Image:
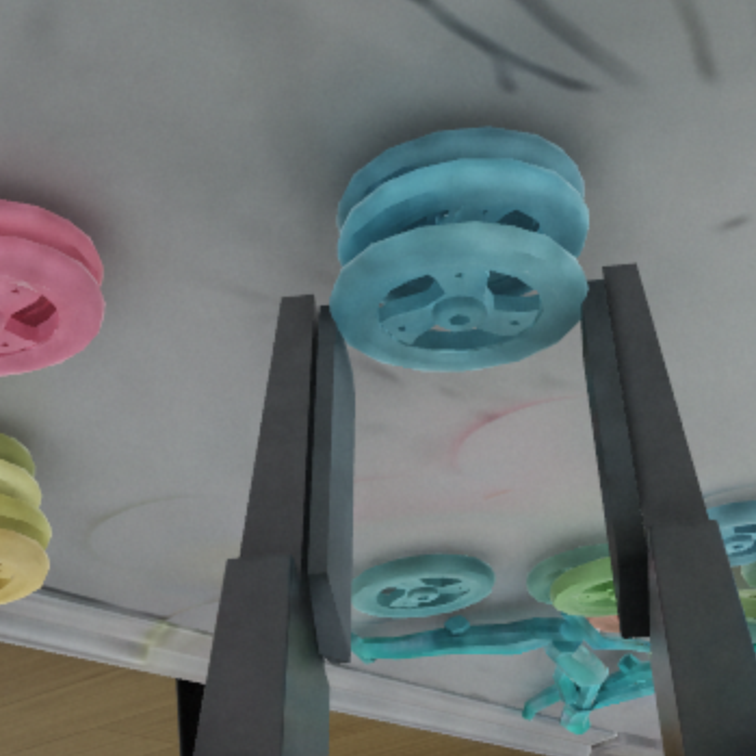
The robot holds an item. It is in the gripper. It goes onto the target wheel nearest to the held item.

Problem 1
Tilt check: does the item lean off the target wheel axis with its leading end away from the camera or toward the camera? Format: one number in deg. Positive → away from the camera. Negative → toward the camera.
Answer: 2

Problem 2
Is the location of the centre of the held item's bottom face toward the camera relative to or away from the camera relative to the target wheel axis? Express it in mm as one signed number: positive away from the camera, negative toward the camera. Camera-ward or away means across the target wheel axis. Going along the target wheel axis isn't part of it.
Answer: 1

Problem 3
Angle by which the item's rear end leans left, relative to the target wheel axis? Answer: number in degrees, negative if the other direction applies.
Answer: 4

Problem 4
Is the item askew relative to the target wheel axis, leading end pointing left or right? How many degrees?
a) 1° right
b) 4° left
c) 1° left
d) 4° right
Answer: d
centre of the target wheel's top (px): (465,257)
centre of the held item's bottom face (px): (457,283)
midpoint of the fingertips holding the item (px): (463,331)
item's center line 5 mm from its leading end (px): (459,320)
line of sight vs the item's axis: 59°
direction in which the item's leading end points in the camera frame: [-0.04, -0.87, 0.49]
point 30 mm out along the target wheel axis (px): (502,488)
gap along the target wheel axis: 3 mm
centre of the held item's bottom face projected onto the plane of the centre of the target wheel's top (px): (453,261)
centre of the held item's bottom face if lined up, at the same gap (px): (469,279)
